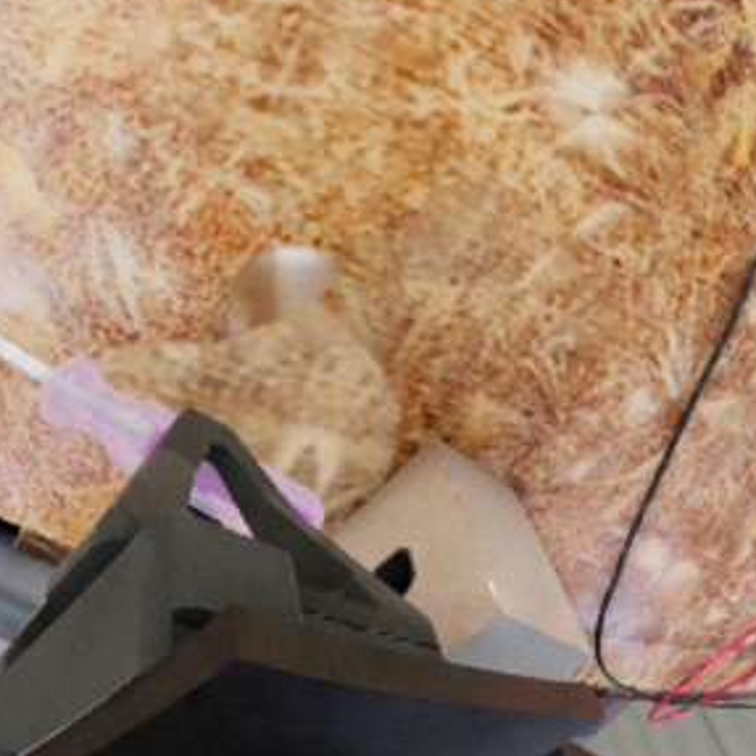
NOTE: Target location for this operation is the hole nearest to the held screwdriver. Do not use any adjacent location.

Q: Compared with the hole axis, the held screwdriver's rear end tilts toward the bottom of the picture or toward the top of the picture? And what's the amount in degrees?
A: Down, 1.9°
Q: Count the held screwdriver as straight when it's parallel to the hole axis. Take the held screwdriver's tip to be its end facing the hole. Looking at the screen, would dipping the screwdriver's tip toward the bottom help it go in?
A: Yes
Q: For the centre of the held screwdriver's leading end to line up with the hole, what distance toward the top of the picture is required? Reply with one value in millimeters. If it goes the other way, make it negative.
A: -2.0
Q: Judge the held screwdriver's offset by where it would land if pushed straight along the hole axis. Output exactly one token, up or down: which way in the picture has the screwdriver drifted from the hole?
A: up
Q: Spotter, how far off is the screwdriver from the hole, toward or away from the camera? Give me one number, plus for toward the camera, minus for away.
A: +5.8 mm
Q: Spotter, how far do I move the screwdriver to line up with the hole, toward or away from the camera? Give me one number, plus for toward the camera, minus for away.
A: -5.8 mm
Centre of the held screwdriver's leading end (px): [310, 528]
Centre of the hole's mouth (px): [390, 580]
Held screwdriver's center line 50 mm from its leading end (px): [152, 442]
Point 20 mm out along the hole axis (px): [341, 554]
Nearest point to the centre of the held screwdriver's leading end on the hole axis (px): [298, 530]
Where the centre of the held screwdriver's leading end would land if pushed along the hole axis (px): [403, 579]
